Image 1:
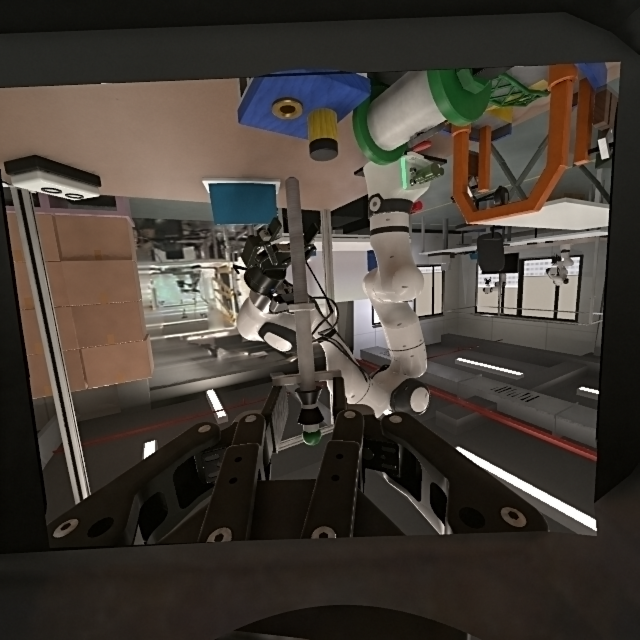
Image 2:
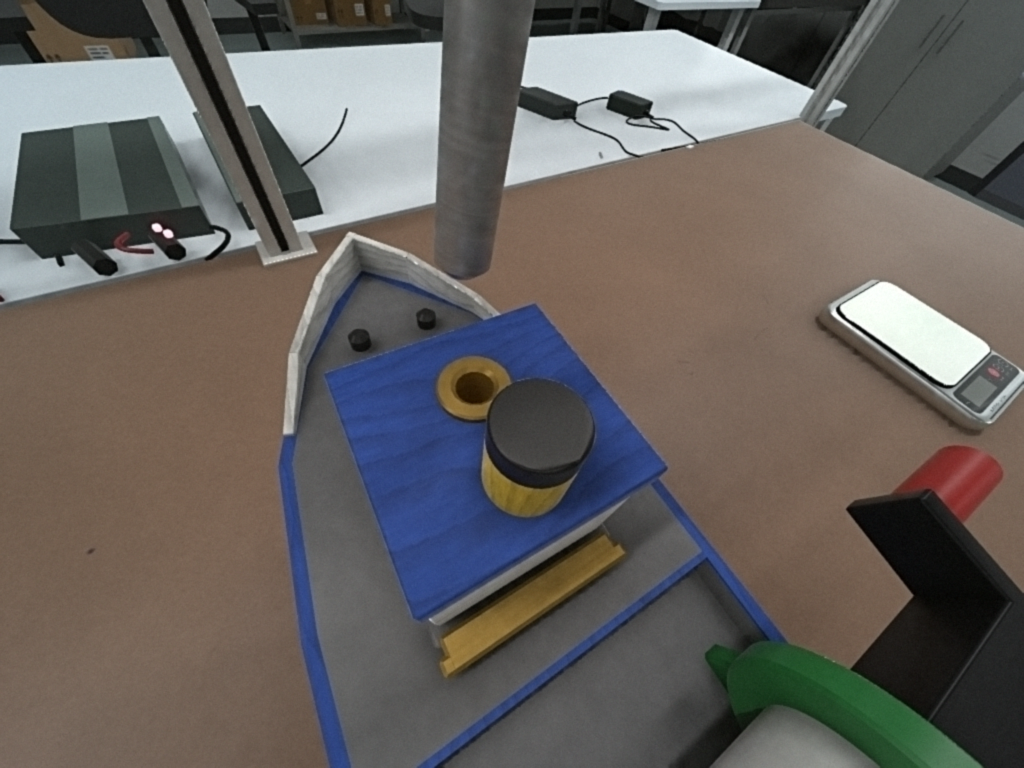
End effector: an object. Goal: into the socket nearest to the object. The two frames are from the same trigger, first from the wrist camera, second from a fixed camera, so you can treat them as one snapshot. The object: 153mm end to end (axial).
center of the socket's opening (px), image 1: (287, 111)
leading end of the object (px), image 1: (291, 178)
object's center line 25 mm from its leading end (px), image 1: (295, 222)
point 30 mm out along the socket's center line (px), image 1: (291, 170)
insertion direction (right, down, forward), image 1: [-0.05, -0.99, -0.15]
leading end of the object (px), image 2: (461, 271)
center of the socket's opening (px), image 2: (474, 384)
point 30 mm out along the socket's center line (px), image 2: (479, 274)
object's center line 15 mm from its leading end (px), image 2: (473, 157)
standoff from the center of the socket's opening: 33.0 mm
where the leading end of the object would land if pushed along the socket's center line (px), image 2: (462, 396)
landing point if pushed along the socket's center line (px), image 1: (287, 115)

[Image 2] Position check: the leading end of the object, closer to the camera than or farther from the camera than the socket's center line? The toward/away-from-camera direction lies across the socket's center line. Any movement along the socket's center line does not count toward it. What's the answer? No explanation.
closer

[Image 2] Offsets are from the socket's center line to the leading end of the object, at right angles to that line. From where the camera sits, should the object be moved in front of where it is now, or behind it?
behind

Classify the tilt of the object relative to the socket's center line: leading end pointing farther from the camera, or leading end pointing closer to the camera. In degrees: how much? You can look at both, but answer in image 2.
6° closer

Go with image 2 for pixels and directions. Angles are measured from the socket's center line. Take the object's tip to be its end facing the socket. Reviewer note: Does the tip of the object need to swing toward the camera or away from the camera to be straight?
The tip needs to swing 6° away from the camera.

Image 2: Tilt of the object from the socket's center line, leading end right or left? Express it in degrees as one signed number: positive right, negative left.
-6

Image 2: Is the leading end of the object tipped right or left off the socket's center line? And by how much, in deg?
6° left

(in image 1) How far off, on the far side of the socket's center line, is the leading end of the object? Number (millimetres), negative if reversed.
4.1

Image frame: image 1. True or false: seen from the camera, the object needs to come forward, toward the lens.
True
